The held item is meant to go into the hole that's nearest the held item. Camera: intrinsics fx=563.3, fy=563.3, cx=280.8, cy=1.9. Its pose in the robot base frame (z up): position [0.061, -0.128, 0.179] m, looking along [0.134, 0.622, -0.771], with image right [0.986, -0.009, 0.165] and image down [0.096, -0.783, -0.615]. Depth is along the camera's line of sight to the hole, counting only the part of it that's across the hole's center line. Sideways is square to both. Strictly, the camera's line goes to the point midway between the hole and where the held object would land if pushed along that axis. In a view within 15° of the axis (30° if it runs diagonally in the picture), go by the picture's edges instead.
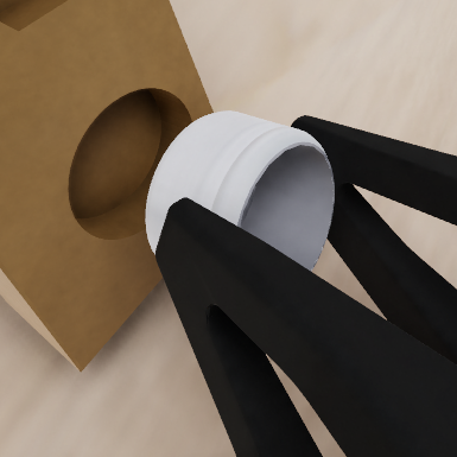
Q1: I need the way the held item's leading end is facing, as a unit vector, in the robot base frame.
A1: [-0.69, 0.46, -0.56]
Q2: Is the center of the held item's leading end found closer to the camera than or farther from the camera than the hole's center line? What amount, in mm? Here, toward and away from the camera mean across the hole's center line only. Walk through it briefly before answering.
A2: Leading end at (205, 188), hole at (137, 162)
Gap along the axis ≈ 23.6 mm
Pushed straight in, it lands at (133, 154)
Its miss has a component of 7.9 px closer to the camera
Scale that way ≈ 3.2 px/mm
Offset = 7.9 / 3.2 = 2.5 mm
So: 2.5 mm closer
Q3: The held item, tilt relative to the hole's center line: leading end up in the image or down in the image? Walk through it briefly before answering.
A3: Leading end at (205, 188)
20 mm back along its center line: (282, 220)
If it were straight, that would be at (282, 225)
The difference has a component of 4.3 px up in the image
At about 5.89 px/mm, that's 4.3 / 5.89 = 0.7 mm
Its tail end leans asin(0.7 / 20) = 2° that way, so its leading end points down in the image
So: Down
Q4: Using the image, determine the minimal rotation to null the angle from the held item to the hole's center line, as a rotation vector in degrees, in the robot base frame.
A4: [2, 2, -1]
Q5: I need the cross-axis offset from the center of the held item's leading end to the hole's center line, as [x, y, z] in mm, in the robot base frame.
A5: [1.1, -1.0, -2.3]
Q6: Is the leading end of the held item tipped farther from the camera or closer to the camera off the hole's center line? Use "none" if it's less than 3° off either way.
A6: none
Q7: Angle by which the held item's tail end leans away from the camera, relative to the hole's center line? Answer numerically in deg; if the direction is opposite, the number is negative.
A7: -2
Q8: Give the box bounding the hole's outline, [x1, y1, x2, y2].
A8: [68, 88, 194, 239]
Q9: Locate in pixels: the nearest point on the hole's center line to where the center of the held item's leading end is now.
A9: (209, 197)
